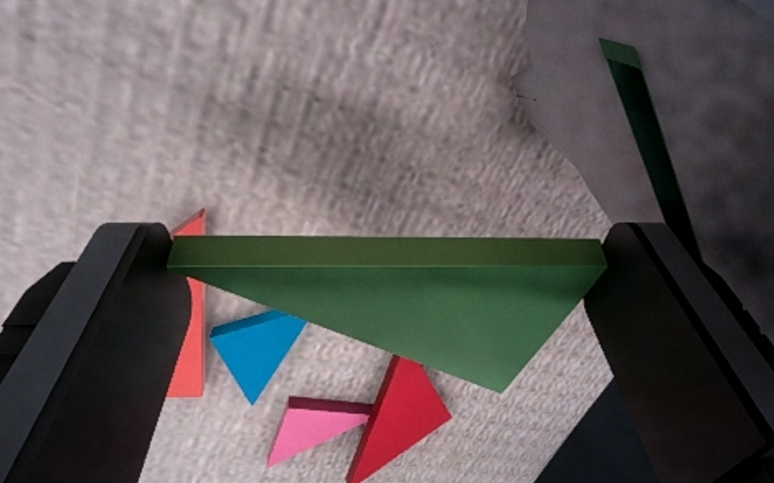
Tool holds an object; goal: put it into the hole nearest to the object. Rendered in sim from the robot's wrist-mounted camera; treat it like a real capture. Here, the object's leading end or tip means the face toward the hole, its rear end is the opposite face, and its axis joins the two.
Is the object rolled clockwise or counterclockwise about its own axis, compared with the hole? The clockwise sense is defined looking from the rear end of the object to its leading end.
Clockwise

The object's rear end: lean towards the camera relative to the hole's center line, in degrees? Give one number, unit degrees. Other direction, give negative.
-19

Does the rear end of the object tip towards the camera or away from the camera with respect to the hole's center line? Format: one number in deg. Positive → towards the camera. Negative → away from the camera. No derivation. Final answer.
-19

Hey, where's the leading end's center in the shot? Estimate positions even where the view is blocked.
(604, 252)

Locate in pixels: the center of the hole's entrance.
(672, 209)

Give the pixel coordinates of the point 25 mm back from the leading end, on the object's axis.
(484, 300)

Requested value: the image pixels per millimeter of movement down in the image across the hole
6.0

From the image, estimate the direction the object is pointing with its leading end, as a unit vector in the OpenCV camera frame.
[0.79, -0.42, -0.45]

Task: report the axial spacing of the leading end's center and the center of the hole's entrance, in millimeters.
13

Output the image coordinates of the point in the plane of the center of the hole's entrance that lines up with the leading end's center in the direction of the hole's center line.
(672, 210)

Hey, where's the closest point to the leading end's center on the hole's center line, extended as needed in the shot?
(604, 251)
